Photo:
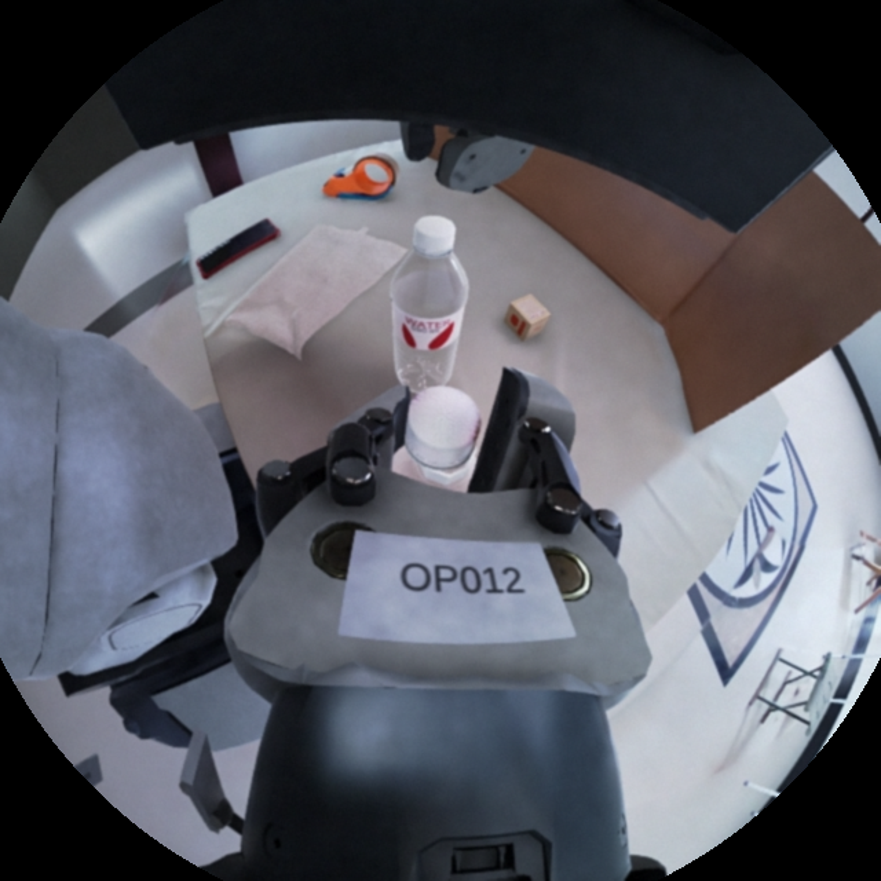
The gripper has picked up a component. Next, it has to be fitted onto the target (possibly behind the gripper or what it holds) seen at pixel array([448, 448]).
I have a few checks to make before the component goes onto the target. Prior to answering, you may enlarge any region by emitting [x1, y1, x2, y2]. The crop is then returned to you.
[390, 380, 530, 520]
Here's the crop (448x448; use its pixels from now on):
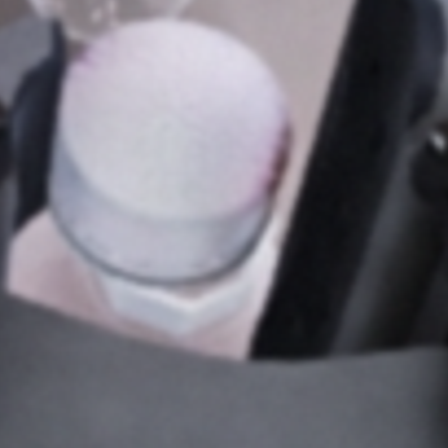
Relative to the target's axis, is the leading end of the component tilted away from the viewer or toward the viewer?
toward
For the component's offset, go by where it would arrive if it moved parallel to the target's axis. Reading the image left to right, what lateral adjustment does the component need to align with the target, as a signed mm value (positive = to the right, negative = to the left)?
+5.3 mm
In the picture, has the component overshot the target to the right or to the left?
It has overshot to the left.
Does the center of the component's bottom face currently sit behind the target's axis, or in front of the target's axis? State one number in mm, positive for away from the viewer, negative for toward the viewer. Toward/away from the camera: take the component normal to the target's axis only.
2.6
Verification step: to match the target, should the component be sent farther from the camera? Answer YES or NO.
NO
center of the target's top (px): (186, 219)
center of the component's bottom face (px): (160, 184)
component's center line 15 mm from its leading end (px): (175, 130)
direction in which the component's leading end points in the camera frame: [-0.13, 0.46, 0.88]
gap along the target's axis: 3.7 mm
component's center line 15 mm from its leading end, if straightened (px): (171, 144)
